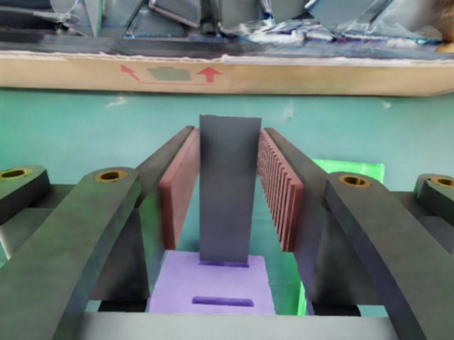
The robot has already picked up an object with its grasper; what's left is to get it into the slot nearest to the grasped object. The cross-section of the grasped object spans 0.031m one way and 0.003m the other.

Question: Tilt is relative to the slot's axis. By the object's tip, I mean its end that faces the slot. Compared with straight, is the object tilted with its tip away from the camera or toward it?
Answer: It's tilted with its tip away from the camera.
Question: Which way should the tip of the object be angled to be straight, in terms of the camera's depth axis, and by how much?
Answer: Toward the camera, 4°
